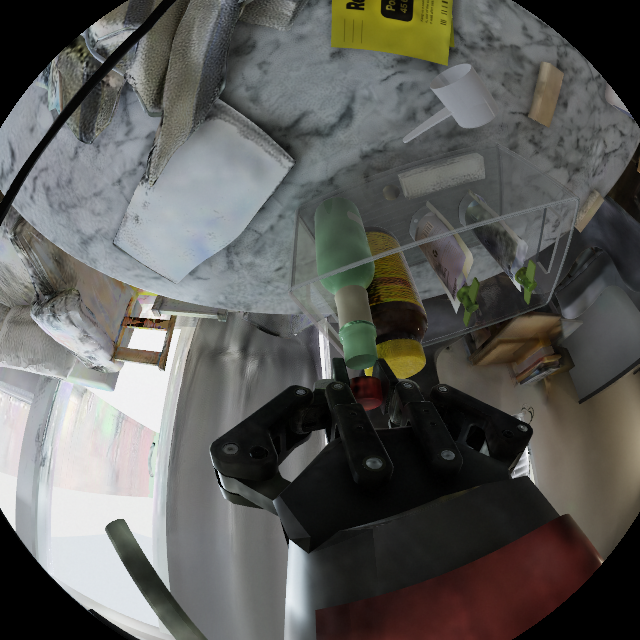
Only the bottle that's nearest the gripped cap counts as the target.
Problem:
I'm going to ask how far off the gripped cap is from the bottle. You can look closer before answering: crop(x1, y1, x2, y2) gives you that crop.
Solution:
crop(310, 320, 410, 420)
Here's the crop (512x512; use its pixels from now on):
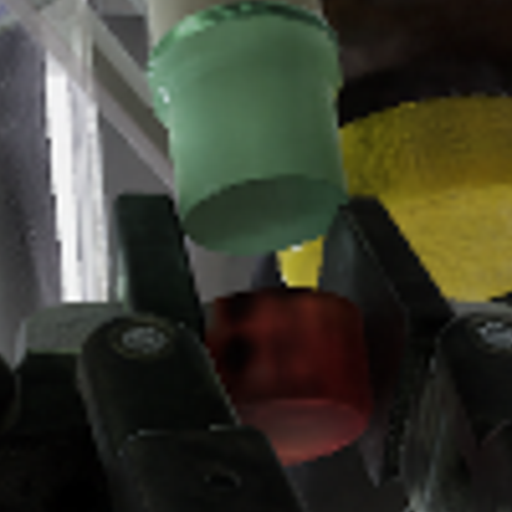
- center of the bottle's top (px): (266, 218)
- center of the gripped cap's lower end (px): (262, 332)
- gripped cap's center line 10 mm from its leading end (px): (271, 408)
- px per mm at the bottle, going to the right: 7.9
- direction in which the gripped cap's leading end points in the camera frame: [-0.02, -0.76, 0.65]
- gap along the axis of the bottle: 16.5 mm
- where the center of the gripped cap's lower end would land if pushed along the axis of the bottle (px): (246, 210)
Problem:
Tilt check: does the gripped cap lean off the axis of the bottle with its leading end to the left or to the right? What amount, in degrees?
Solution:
right, 0.7°
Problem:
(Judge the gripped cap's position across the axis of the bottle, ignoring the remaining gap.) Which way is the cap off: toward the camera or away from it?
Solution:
Toward the camera, 3.1 mm.
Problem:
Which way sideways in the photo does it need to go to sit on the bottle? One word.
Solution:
right
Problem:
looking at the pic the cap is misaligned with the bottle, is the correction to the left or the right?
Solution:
to the right
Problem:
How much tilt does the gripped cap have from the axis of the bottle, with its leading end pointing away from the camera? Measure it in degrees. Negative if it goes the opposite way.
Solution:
4.2
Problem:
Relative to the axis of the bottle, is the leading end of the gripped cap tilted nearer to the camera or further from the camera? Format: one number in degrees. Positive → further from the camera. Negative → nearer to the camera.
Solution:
4.2
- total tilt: 4.3°
